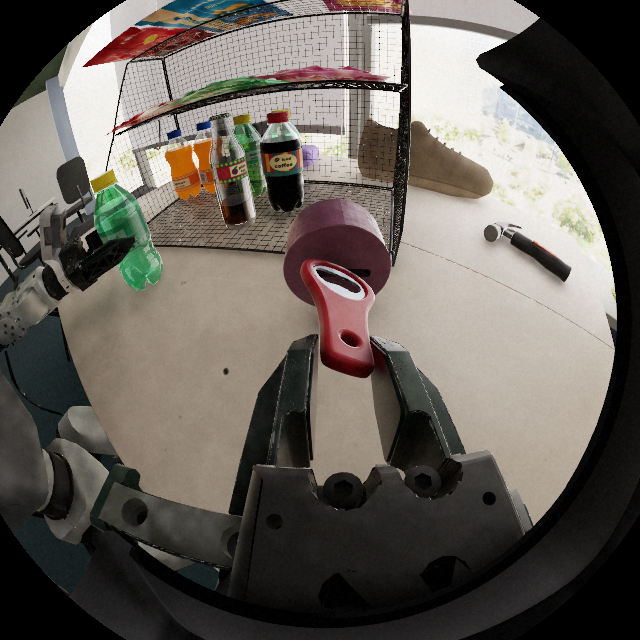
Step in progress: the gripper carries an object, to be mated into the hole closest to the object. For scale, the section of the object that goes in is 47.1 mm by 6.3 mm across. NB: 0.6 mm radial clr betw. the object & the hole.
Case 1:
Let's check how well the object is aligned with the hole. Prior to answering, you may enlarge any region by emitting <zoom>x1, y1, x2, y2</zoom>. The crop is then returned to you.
<zoom>150, 230, 450, 530</zoom>
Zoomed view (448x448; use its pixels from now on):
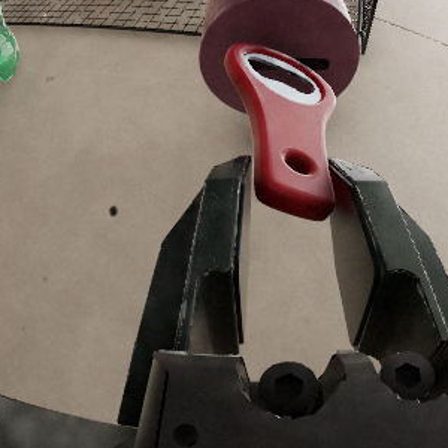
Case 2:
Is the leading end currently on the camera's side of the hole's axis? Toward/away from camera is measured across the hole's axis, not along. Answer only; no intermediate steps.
yes
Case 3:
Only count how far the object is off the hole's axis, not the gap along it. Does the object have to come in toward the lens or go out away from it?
out
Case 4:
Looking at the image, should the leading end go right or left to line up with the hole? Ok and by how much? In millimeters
0 mm
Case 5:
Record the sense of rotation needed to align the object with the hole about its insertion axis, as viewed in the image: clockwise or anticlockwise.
anticlockwise
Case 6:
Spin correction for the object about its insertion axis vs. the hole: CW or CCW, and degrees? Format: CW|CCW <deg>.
CCW 23
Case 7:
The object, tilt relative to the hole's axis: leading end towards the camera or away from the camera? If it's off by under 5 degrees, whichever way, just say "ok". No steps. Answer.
away
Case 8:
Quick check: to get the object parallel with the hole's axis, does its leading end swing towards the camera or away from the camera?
towards
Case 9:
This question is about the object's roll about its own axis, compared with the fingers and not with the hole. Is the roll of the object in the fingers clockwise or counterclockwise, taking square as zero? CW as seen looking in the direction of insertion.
clockwise
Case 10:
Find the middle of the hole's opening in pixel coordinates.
(280, 63)
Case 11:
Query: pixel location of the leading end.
(278, 56)
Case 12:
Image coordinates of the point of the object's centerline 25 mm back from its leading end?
(281, 79)
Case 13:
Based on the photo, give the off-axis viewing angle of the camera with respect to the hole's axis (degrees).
39
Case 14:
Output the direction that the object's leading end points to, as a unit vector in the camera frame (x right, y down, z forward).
[0.01, -0.54, 0.84]
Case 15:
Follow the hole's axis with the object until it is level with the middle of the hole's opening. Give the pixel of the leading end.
(277, 46)
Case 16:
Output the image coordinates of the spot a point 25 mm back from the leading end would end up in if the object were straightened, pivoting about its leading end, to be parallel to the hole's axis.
(282, 94)
